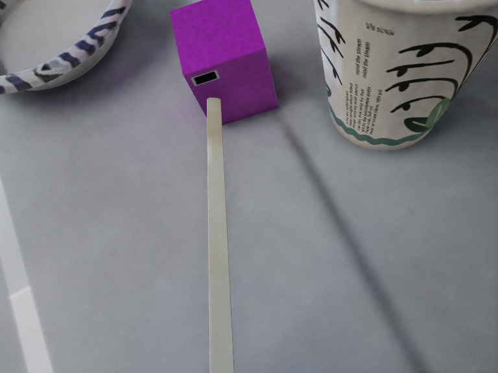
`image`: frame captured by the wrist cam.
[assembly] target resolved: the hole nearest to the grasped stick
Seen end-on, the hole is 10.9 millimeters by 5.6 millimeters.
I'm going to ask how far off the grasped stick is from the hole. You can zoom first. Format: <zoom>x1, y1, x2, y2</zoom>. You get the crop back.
<zoom>150, 50, 250, 150</zoom>
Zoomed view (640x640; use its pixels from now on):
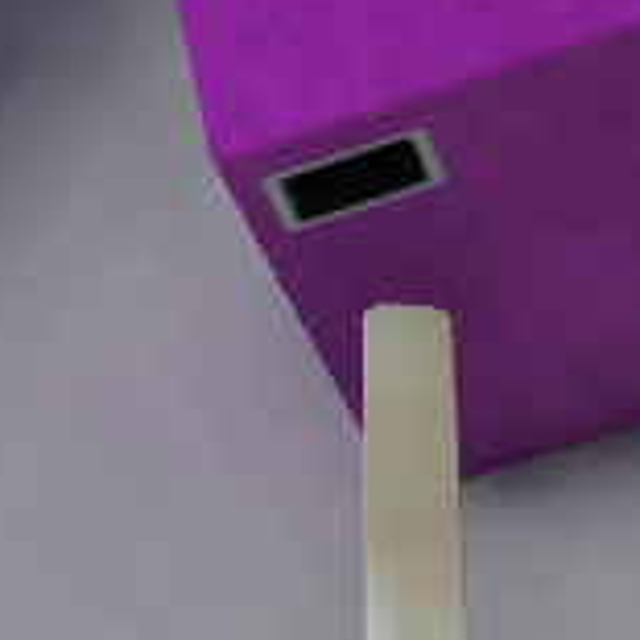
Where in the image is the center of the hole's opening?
(354, 180)
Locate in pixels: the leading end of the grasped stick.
(407, 311)
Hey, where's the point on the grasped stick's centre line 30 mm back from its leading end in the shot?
(415, 574)
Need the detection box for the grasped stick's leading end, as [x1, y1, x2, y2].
[364, 302, 450, 319]
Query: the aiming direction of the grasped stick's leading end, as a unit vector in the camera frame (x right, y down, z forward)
[-0.08, -0.75, 0.66]
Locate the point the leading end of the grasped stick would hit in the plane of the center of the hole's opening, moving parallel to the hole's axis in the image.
(377, 185)
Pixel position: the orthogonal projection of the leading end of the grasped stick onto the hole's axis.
(384, 306)
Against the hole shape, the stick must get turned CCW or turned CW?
CCW
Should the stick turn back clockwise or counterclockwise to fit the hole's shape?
counterclockwise
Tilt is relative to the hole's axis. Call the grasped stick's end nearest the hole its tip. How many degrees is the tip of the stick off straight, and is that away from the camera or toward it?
18°, away from the camera
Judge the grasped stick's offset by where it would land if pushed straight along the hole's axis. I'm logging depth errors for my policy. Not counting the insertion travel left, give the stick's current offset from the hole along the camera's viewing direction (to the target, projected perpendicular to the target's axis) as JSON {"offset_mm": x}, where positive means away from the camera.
{"offset_mm": 1}
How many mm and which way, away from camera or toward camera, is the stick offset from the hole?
1 mm away from the camera.
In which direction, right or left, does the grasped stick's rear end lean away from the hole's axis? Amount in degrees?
Left, 7°
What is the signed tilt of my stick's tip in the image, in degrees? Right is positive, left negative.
7°
